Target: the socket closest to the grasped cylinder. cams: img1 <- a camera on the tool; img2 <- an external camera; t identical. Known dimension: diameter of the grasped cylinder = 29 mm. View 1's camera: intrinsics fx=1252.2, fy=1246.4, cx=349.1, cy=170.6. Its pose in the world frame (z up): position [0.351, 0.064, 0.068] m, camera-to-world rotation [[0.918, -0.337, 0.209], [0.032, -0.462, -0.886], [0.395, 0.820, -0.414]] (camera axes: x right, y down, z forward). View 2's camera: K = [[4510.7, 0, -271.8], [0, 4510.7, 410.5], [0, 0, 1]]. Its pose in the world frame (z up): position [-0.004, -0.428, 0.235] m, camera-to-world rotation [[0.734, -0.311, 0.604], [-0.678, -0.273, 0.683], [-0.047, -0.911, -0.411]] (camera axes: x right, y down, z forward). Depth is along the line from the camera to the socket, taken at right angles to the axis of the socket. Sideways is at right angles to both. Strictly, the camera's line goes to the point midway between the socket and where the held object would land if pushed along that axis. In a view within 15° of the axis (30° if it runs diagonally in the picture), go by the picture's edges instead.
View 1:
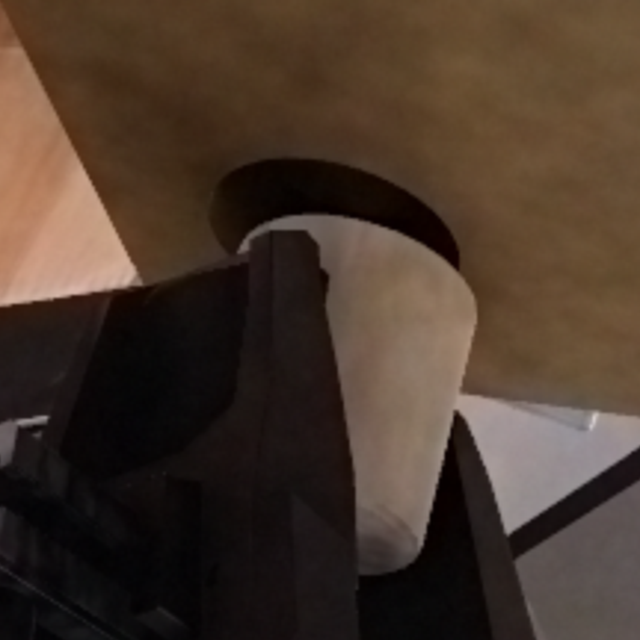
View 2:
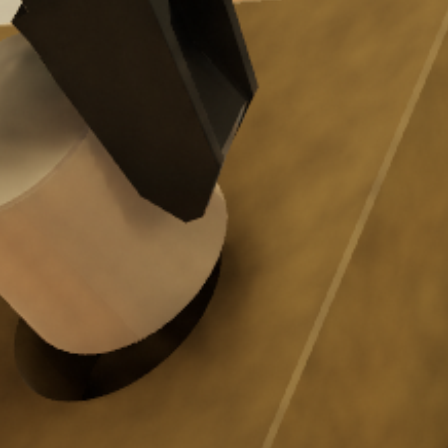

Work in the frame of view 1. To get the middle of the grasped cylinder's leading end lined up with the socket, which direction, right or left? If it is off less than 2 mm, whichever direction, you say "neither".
Left
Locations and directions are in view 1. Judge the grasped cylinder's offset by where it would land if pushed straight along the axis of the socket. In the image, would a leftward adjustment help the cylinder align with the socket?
Yes
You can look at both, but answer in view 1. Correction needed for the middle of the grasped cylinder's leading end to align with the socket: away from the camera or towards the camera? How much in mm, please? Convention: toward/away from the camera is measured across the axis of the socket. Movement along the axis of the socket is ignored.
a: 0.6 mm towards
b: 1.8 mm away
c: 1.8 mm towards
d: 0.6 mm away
c
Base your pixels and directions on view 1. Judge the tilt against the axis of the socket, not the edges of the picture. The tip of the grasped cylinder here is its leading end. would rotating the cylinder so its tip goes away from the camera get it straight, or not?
yes
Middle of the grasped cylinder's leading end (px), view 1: x=357, y=283
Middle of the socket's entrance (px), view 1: x=332, y=241
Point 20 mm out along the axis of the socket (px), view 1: x=287, y=388
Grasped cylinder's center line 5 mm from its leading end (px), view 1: x=346, y=319
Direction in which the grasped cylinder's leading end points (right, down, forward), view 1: [0.26, -0.78, 0.57]
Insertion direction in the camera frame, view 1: [0.24, -0.77, 0.59]
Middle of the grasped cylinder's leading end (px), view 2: x=130, y=261
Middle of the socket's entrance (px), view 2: x=116, y=301
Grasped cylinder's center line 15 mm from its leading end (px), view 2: x=65, y=192
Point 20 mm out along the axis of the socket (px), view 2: x=28, y=205
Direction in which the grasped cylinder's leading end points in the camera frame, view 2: [0.58, 0.55, 0.60]
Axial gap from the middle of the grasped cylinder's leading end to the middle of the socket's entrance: 3.5 mm
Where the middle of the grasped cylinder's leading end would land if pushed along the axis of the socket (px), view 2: x=145, y=277
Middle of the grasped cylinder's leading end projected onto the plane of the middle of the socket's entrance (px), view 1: x=364, y=259
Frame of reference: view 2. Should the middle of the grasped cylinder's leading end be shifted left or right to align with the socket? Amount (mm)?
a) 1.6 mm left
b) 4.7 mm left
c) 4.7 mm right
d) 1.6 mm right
b
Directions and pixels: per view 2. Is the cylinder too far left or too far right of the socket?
right
